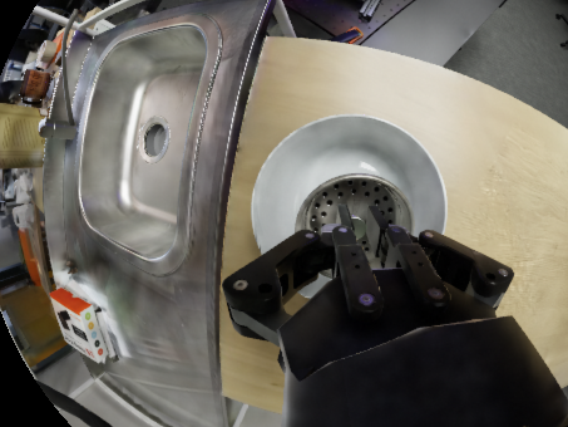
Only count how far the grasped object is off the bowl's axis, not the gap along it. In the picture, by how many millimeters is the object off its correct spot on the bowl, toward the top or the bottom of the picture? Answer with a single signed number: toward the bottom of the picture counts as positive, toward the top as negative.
-3.0 mm
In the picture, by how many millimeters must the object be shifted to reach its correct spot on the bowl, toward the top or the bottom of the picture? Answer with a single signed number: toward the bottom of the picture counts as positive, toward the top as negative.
+3.0 mm
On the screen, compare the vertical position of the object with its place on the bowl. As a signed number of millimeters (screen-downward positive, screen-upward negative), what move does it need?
+3.0 mm
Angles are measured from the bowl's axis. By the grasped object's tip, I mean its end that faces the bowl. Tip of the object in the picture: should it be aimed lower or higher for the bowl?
lower
